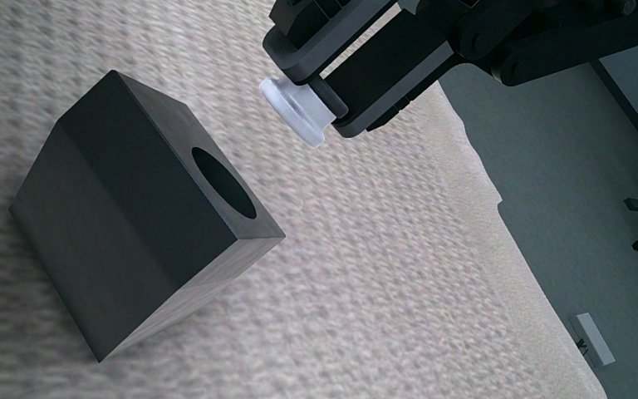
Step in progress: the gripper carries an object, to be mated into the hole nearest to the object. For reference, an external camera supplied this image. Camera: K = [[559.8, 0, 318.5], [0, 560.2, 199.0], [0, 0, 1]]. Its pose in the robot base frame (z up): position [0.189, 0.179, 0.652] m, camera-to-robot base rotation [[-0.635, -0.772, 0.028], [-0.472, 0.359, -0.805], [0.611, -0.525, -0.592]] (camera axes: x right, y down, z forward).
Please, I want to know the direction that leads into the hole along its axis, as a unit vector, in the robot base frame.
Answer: [0.00, 0.48, -0.88]

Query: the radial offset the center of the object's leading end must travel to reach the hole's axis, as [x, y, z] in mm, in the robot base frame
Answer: [-2.6, 0.9, 0.5]

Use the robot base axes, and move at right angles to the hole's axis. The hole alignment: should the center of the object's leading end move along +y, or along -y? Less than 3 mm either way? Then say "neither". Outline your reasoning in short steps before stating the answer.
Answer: Move toward the bottom of the picture ≈ 2.4 mm, along [-0.99, -0.15, -0.08]
Move to the far side ≈ -1.5 mm, along [0.17, -0.87, -0.47]
y: 2.4 × -0.15 + -1.5 × -0.87 = 0.9 mm
So: neither

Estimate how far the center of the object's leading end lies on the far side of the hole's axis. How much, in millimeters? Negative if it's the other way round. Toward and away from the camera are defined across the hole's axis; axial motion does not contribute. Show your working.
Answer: Leading end at (286, 118), hole at (225, 182)
Gap along the axis ≈ 24.4 mm
Pushed straight in, it lands at (220, 175)
Its miss has a component of 1.3 px to the far side
Scale that way ≈ 0.88 px/mm
Offset = 1.3 / 0.88 = 1.5 mm
So: 1.5

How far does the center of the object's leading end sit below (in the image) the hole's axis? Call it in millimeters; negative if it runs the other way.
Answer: -2.4

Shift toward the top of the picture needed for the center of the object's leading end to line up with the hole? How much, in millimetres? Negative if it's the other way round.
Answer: -2.4

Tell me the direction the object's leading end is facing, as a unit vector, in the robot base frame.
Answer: [-0.02, 0.47, -0.88]

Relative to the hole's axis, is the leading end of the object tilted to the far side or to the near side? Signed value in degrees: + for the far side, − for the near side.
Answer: 0

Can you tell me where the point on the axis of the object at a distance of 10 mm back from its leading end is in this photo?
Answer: (313, 93)

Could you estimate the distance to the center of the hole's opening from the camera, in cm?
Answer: 15.7 cm

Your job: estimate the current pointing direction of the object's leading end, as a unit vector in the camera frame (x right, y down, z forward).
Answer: [-0.75, 0.65, 0.14]
